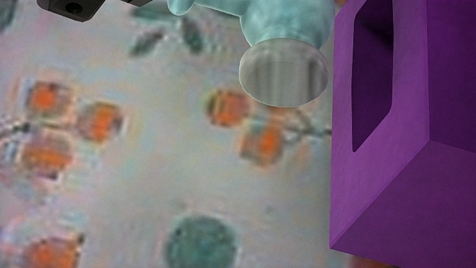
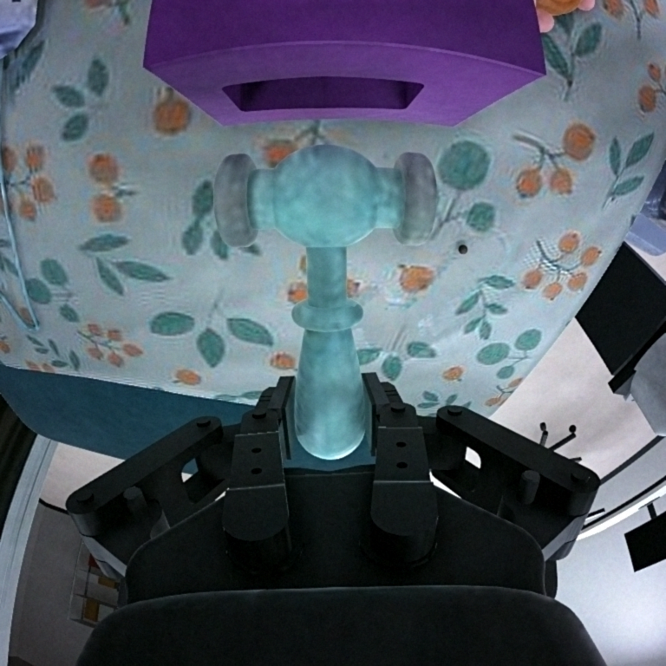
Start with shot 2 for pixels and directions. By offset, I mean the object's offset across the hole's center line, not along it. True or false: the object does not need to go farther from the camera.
False
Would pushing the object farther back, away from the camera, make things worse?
No
